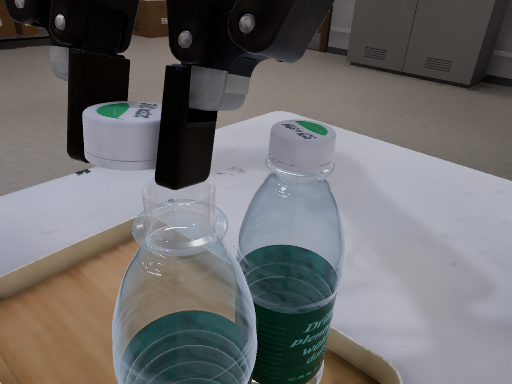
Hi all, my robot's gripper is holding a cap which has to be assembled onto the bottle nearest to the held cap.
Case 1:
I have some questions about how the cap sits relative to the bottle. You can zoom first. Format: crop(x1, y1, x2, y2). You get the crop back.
crop(0, 20, 270, 290)
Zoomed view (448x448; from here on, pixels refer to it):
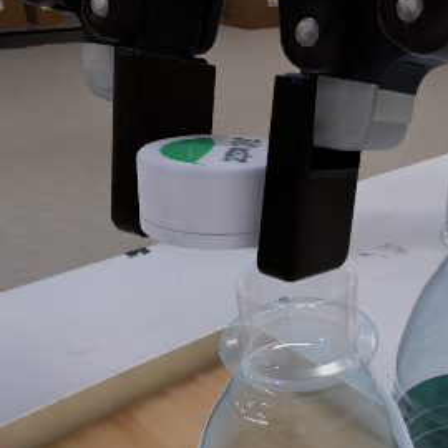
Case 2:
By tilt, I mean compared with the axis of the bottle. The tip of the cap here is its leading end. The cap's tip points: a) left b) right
a
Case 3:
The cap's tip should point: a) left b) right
b
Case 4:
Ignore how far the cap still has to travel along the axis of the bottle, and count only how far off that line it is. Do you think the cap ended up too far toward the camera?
No
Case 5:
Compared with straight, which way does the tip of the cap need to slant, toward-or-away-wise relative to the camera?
Away from the camera
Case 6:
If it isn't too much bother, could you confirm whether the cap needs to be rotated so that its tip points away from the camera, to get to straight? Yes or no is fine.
Yes
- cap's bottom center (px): (225, 222)
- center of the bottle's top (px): (297, 276)
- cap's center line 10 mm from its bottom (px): (223, 175)
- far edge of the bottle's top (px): (292, 249)
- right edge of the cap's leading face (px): (304, 221)
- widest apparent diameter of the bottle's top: 123 px
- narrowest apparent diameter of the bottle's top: 57 px
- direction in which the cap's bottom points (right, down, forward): [-0.07, 0.91, 0.40]
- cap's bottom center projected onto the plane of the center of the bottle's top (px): (230, 263)
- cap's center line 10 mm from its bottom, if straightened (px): (220, 177)
